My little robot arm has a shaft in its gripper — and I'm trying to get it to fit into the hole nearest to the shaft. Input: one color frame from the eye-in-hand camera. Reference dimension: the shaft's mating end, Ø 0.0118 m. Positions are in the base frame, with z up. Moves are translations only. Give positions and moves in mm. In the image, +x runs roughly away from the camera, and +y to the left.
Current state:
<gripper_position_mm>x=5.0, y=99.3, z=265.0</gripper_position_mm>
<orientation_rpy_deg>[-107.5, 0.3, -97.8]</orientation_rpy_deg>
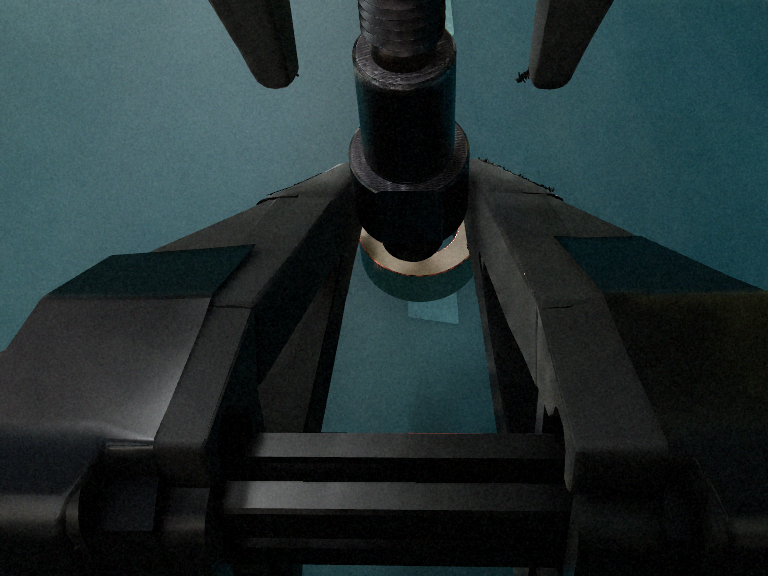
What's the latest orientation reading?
[-107.5, 0.3, -97.8]
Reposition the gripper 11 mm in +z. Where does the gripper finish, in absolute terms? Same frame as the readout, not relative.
x=5.0, y=99.3, z=276.0
